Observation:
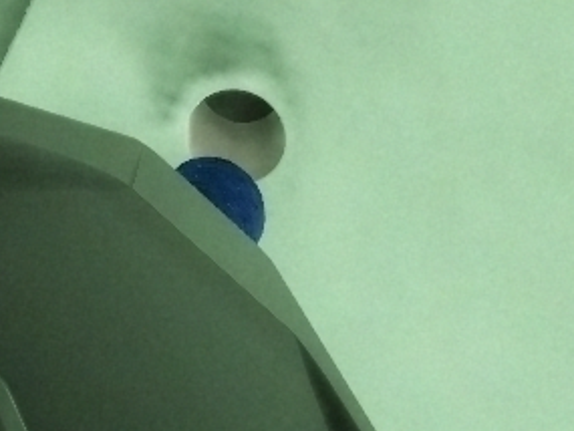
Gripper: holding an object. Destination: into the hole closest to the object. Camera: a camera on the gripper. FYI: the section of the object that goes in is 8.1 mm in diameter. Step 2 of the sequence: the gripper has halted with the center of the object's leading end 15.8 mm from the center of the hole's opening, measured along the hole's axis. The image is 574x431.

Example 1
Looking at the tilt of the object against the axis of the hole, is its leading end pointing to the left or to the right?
right
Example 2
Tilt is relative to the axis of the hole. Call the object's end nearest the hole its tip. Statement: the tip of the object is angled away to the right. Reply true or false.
true
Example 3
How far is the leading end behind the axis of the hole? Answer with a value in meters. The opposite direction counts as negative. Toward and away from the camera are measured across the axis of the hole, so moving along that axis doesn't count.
-0.001
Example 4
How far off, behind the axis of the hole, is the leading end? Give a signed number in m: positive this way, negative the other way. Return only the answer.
-0.001
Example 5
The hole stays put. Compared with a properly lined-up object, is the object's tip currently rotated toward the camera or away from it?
The tip is rotated 8.5° away from the camera.
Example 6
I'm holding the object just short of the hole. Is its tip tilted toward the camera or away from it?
Away from the camera.
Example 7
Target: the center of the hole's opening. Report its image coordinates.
x=235, y=137
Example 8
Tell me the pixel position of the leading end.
x=212, y=209
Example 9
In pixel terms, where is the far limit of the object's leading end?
x=204, y=262
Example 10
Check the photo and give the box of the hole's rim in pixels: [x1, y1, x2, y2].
[186, 90, 284, 183]
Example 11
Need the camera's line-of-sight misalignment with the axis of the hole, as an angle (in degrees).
24.2 degrees
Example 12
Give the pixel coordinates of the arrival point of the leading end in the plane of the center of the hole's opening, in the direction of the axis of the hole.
x=224, y=123
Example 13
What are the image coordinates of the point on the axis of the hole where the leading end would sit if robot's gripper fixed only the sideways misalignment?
x=225, y=225
